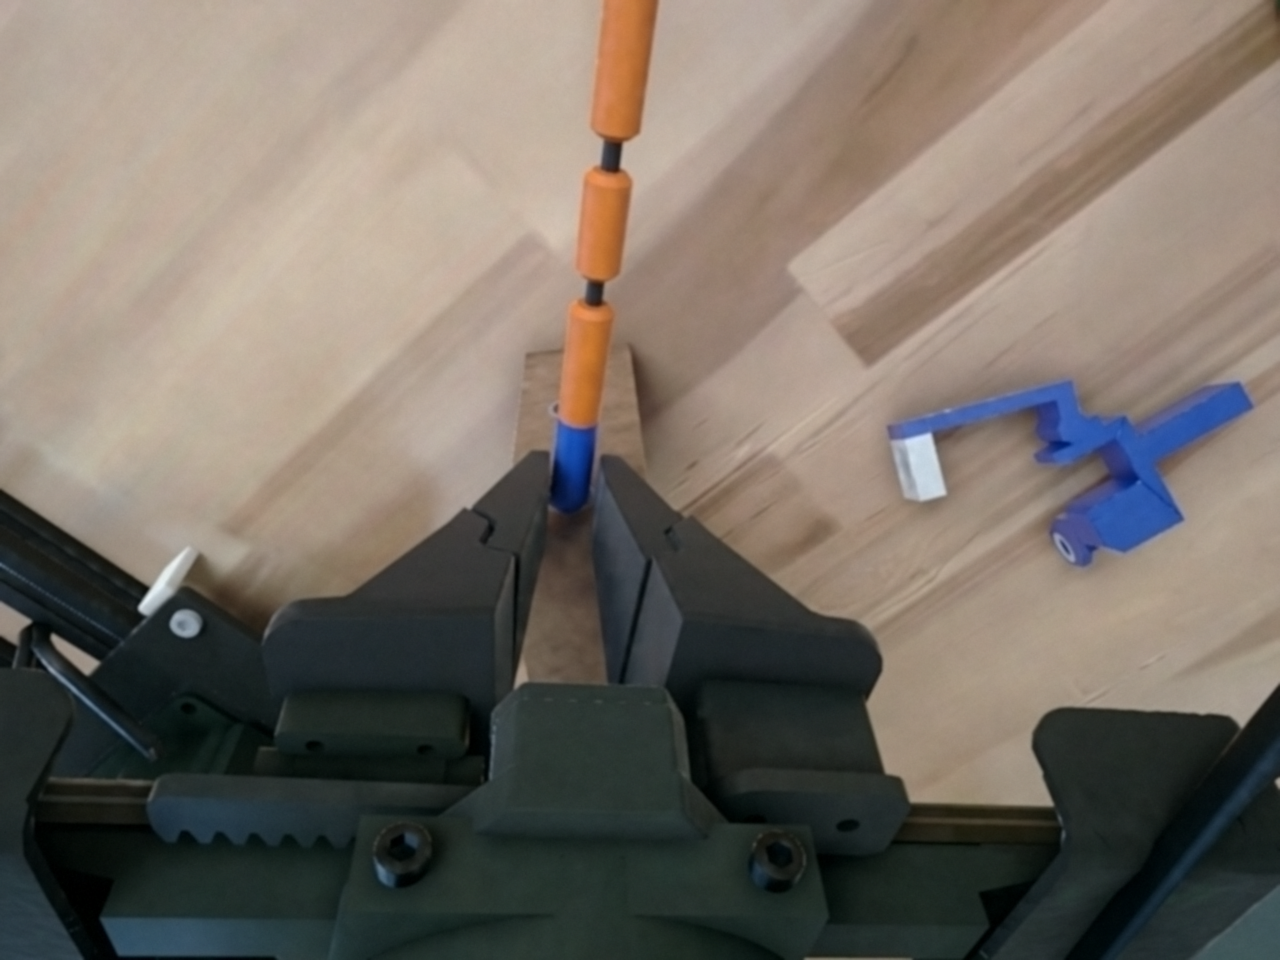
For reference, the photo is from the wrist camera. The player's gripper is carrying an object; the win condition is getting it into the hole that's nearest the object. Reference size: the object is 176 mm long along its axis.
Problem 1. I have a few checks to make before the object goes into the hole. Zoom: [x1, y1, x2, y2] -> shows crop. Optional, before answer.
[450, 360, 670, 580]
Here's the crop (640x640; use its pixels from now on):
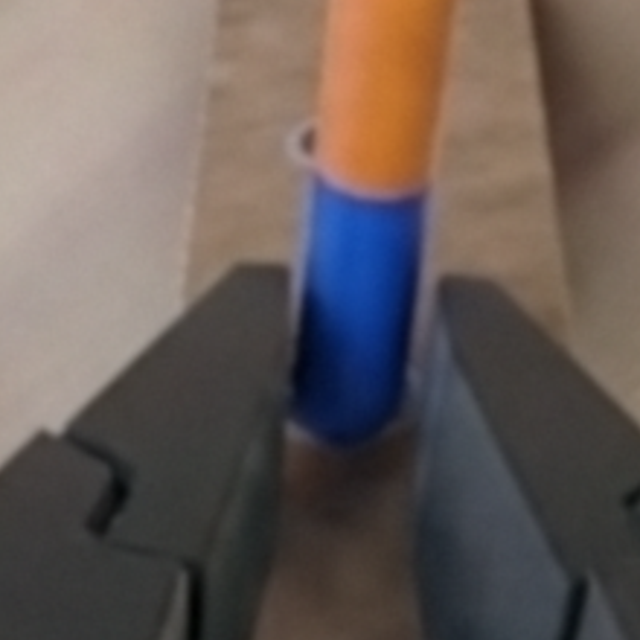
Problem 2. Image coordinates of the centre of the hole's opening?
(350, 400)
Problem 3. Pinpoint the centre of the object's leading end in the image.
(341, 436)
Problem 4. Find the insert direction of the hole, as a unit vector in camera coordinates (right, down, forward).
[0.09, 0.86, 0.50]
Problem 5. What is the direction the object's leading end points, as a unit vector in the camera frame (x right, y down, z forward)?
[-0.14, 0.78, 0.61]
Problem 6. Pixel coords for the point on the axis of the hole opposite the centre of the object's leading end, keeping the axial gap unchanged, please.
(348, 386)
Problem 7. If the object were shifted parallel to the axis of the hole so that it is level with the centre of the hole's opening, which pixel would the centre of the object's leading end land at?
(343, 450)
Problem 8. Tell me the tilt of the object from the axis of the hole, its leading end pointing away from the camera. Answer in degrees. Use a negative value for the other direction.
9.4
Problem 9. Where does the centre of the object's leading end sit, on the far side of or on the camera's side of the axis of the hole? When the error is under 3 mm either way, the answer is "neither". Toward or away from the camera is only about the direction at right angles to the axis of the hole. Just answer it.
Camera's side
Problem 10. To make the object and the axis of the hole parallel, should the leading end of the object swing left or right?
Right
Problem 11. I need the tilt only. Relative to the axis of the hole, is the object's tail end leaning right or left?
Right
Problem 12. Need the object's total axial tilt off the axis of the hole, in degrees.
15.3
